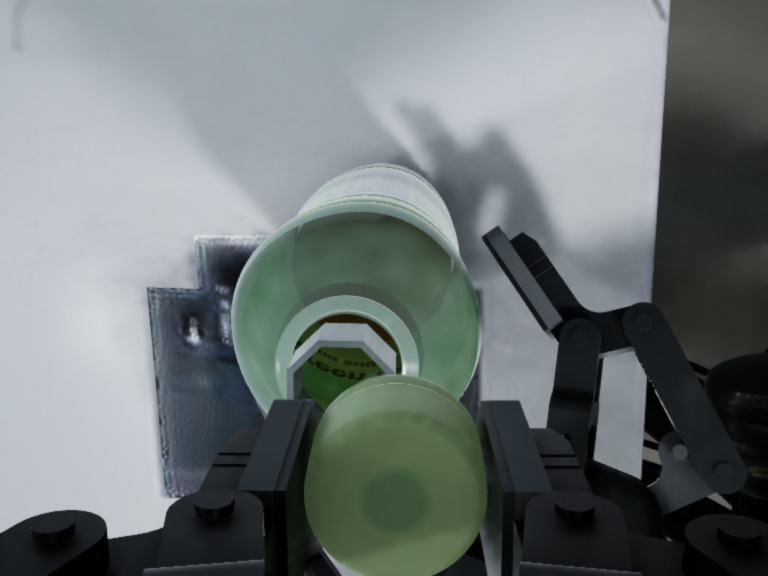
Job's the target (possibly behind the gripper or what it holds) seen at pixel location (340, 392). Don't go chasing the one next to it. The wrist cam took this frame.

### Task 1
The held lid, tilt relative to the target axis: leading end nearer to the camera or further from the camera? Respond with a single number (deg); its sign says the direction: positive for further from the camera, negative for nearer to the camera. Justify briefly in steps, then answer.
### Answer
If it were straight, the held lid would be seen about 22° from end-on
It's seen about 23° from end-on
Its rear end leans 23 - 22 = 1° further from the camera, so its leading end points nearer to the camera
So: -1
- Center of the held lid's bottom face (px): (396, 455)
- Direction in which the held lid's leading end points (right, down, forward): [0.03, -0.22, 0.98]
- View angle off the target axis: 19 deg
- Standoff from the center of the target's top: 31.2 mm
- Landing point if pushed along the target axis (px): (399, 397)
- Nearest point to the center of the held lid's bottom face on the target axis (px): (326, 450)
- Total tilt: 1 deg
